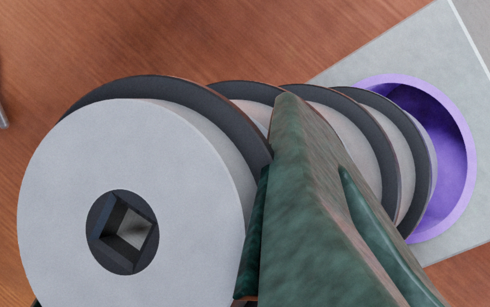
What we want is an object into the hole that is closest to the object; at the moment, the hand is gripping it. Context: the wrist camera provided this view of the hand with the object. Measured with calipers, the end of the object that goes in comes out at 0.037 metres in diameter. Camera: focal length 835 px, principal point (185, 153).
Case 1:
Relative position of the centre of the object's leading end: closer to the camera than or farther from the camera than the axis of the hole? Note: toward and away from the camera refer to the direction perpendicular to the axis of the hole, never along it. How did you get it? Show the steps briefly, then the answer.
Leading end at (369, 167), hole at (392, 159)
Gap along the axis ≈ 5.3 mm
Pushed straight in, it lands at (378, 164)
Its miss has a component of 14.7 px farther from the camera
Scale that way ≈ 3.19 px/mm
Offset = 14.7 / 3.19 = 4.6 mm
Answer: farther

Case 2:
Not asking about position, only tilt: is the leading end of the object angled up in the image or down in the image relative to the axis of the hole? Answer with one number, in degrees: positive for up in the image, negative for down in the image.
-1

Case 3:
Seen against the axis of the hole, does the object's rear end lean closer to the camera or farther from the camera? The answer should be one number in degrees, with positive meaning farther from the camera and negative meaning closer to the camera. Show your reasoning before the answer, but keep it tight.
If it were straight, the object would be seen about 30° from end-on
It's seen about 15° from end-on
Its rear end leans 30 - 15 = 15° closer to the camera, so its leading end points farther from the camera
Answer: -15

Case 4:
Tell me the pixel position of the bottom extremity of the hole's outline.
(417, 233)

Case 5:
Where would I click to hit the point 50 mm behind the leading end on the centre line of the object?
(311, 182)

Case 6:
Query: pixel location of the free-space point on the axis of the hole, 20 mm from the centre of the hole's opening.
(356, 170)
